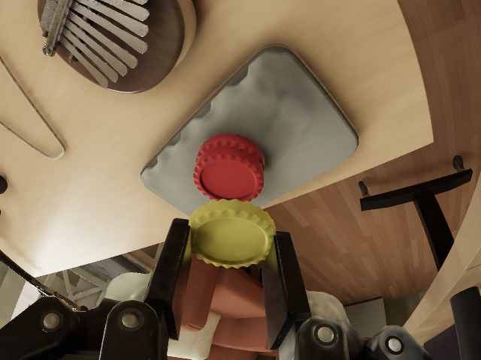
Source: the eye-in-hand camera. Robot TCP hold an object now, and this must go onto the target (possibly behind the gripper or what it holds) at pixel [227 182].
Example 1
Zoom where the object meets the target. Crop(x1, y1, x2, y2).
crop(160, 90, 350, 280)
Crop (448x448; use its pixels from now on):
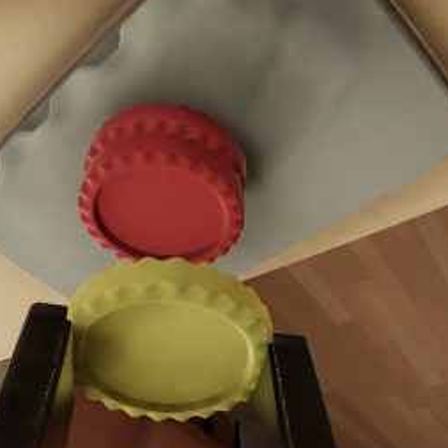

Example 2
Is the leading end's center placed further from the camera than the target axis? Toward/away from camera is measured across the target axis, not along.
No

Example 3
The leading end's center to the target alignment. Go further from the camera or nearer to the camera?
Further

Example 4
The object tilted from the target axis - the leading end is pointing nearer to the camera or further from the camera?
Further

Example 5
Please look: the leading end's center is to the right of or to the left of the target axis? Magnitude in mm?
Right, 4.6 mm

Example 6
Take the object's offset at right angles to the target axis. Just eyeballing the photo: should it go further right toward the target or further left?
It should go further left.

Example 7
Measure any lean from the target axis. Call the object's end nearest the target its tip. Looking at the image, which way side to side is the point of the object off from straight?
Left

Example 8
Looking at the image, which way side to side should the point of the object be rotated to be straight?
Right
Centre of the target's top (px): (159, 218)
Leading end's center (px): (167, 333)
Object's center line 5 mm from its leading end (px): (166, 358)
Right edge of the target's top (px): (243, 233)
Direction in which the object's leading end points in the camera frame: [0.02, -0.60, 0.80]
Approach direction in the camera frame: [0.10, -0.71, 0.70]
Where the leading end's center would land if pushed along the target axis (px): (186, 207)
